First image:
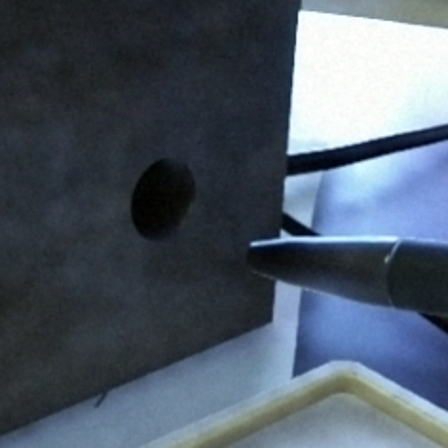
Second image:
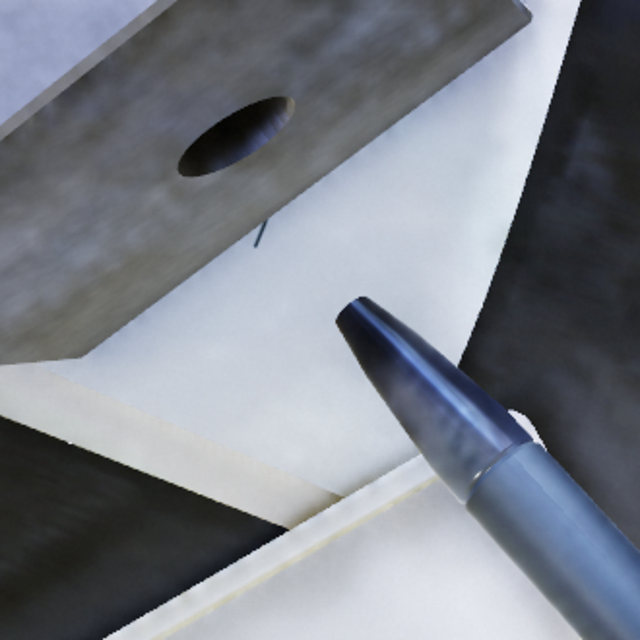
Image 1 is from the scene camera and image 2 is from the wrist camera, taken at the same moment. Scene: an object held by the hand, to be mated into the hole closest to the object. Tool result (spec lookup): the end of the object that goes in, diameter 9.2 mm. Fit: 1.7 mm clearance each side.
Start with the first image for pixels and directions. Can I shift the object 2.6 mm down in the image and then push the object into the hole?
No. That move goes the wrong way. Tilt the object's rear end 13.7 deg down in the image and 5.2 deg toward the camera, pivoting on its leading end. Move the object 2.6 mm up in the image. Then push it straight in.
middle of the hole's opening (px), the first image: x=164, y=200
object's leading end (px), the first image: x=254, y=257
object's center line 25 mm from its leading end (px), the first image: x=425, y=276
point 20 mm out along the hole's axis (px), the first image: x=265, y=241
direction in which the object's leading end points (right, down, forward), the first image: [-0.90, -0.14, 0.41]
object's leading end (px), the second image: x=352, y=311
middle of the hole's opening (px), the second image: x=237, y=137
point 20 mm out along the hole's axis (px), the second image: x=357, y=314
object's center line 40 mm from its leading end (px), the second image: x=635, y=622
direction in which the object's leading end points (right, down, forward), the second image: [-0.67, -0.71, 0.19]
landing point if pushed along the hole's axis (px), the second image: x=240, y=146
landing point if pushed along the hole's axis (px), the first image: x=159, y=217
